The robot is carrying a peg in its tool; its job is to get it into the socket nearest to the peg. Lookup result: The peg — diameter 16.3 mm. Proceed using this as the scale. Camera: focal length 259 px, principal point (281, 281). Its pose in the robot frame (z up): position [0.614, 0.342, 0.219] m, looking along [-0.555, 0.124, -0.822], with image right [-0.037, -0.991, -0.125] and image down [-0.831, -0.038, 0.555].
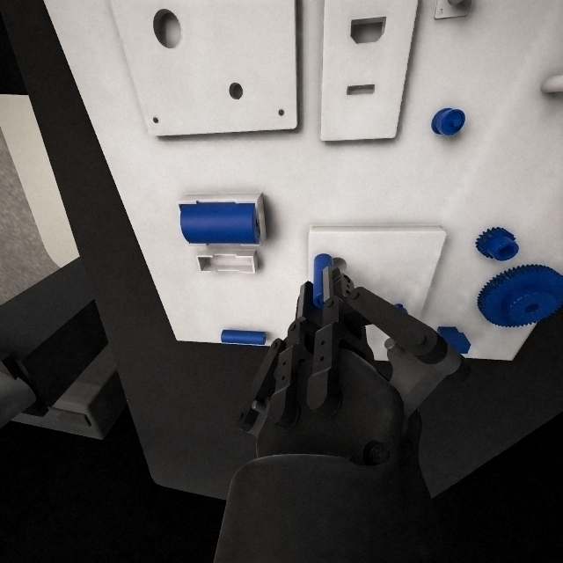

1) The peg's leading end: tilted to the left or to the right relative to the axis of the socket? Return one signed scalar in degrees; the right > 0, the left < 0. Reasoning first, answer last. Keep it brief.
Leading end at (323, 261)
10 mm back along its center line: (323, 268)
If it were straight, that would be at (323, 267)
The difference has a component of 0.1 px to the right
At about 1.23 px/mm, that's 0.1 / 1.23 = 0.1 mm
Its back end leans asin(0.1 / 10) = 1° that way, so its leading end points to the left
Answer: -1
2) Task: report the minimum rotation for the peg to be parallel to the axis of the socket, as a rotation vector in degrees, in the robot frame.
[-1, 7, 0]
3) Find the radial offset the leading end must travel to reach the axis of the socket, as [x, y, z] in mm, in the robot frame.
[-6.1, -12.1, 0.0]
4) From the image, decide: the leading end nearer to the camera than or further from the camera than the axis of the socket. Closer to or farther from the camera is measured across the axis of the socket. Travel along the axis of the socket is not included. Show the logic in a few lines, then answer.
Leading end at (323, 261), socket at (336, 266)
Gap along the axis ≈ 2.8 mm
Pushed straight in, it lands at (323, 259)
Its miss has a component of 7.5 px nearer to the camera
Scale that way ≈ 1.01 px/mm
Offset = 7.5 / 1.01 = 7.4 mm
Answer: Nearer
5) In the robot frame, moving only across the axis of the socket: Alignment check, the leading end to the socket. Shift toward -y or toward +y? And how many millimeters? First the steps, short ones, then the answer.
Move to the right ≈ 11.3 mm, along [0.12, -0.99, 0.00]
Move further from the camera ≈ 7.5 mm, along [-0.99, -0.12, 0.00]
y: 11.3 × -0.99 + 7.5 × -0.12 = -12.1 mm
Answer: -y, 12.1 mm
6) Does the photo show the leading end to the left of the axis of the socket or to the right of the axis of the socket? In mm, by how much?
Left, 11.3 mm
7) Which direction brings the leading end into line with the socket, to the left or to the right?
Right
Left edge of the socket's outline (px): (327, 266)
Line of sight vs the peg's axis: 36°
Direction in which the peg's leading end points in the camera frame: [0.10, -0.65, 0.75]
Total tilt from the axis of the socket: 7°
